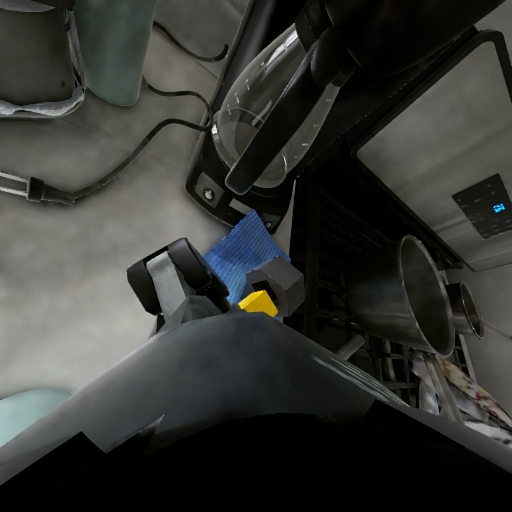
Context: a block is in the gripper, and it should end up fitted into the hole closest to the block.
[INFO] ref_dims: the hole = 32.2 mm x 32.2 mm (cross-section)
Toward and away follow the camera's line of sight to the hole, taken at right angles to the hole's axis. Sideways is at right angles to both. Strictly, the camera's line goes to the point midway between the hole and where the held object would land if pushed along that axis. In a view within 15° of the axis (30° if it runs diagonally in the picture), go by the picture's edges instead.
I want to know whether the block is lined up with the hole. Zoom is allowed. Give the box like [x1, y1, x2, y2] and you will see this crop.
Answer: [210, 260, 310, 360]
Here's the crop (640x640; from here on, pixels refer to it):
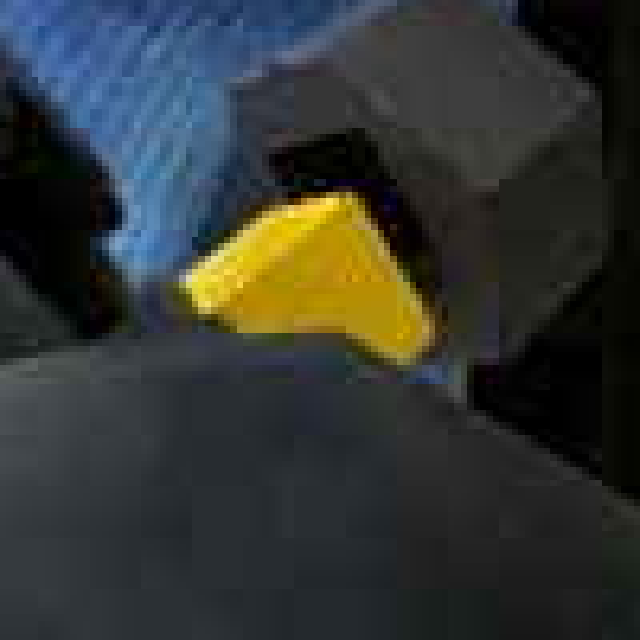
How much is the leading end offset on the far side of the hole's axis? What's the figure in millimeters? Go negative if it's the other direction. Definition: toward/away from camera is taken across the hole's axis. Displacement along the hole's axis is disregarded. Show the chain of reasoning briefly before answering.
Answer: Leading end at (351, 267), hole at (355, 219)
Gap along the axis ≈ 9.6 mm
Pushed straight in, it lands at (388, 235)
Its miss has a component of 15.5 px to the near side
Scale that way ≈ 3.07 px/mm
Offset = 15.5 / 3.07 = 5.0 mm
Answer: -5.0
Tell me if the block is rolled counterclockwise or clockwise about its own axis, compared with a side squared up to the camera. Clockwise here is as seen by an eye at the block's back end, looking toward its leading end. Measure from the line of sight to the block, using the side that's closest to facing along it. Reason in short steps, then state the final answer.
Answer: Across its leading end, its midline runs from (310, 198) to (392, 336)
Square to the camera, that would run from (299, 204) to (404, 332)
So it's rolled about 17° clockwise
Answer: Clockwise
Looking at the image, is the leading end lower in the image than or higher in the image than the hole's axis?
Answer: Lower
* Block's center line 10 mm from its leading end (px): (310, 303)
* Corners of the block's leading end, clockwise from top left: (269, 208), (355, 187), (441, 333), (347, 338)
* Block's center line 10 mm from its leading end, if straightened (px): (310, 302)
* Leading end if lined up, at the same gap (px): (318, 250)
